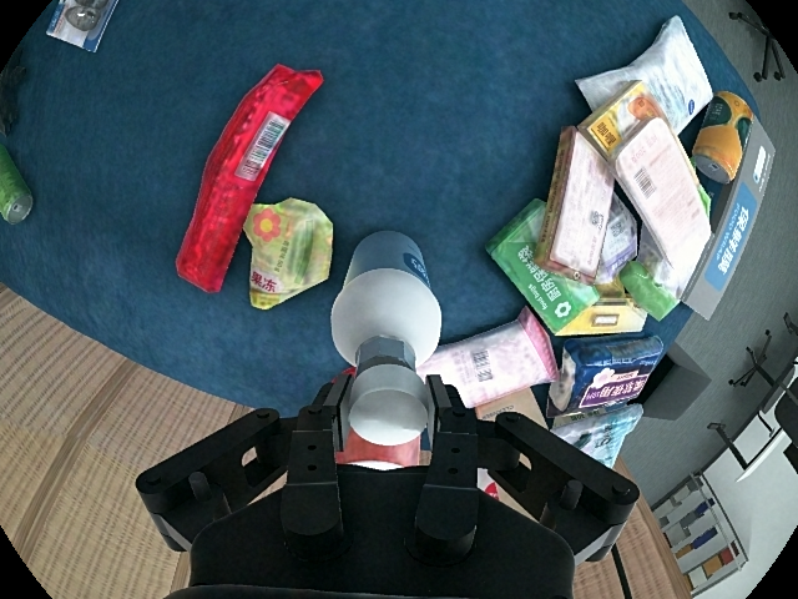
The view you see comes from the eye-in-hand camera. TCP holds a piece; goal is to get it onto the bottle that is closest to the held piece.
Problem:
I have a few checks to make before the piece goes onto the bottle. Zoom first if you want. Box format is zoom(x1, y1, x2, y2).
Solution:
zoom(320, 330, 450, 460)
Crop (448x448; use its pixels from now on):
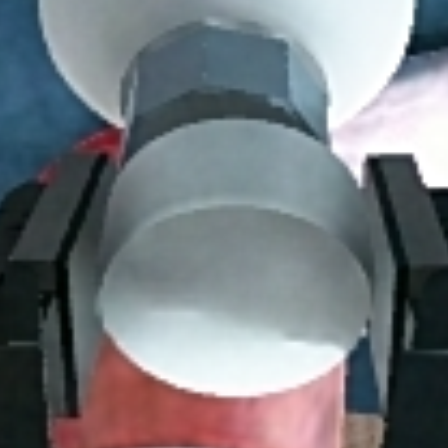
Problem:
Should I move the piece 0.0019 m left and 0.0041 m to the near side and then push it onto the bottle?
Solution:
Not yet. Tilt the piece's tail end 6 degrees to the far side, pivoting on its leading end. Then make that move, and guide it straight on.
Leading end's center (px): (236, 224)
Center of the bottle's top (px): (223, 166)
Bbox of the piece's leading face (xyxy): [106, 119, 366, 314]
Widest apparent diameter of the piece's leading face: 259 px
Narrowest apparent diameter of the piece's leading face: 196 px
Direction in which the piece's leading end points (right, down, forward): [-0.02, -0.38, 0.93]
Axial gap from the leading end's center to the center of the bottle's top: 0.0074 m
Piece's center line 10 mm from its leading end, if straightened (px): (236, 277)
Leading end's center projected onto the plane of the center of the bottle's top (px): (236, 187)
